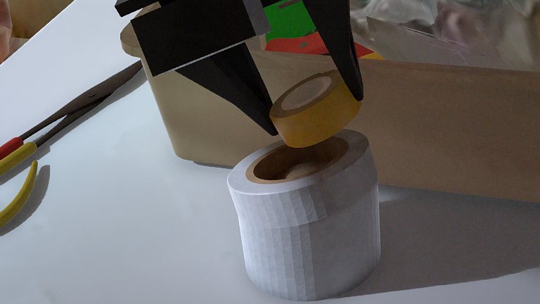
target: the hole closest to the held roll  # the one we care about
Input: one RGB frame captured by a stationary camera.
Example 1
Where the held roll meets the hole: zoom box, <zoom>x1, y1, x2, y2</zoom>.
<zoom>180, 0, 440, 260</zoom>
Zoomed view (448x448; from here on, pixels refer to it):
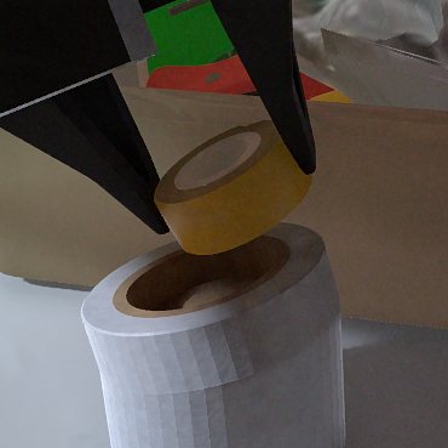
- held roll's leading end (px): (247, 212)
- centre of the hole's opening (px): (200, 274)
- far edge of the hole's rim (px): (194, 249)
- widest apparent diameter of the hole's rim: 157 px
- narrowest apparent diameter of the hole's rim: 55 px
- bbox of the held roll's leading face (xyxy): [182, 169, 313, 258]
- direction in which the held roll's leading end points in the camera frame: [0.49, 0.79, 0.36]
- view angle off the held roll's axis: 69°
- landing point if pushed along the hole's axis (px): (255, 237)

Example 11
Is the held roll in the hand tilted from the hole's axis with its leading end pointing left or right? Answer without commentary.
right

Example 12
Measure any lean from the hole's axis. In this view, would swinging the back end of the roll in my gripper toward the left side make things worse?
Yes

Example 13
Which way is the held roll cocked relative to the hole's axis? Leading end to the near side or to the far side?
far side

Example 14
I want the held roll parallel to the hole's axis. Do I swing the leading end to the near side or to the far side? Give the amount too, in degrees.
near side, 3°

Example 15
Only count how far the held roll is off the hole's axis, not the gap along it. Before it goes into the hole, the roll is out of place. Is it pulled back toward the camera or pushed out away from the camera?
Pushed out

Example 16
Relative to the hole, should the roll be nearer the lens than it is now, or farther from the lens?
Nearer

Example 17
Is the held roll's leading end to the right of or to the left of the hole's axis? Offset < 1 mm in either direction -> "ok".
right

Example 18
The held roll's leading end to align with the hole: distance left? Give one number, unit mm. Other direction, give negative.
18
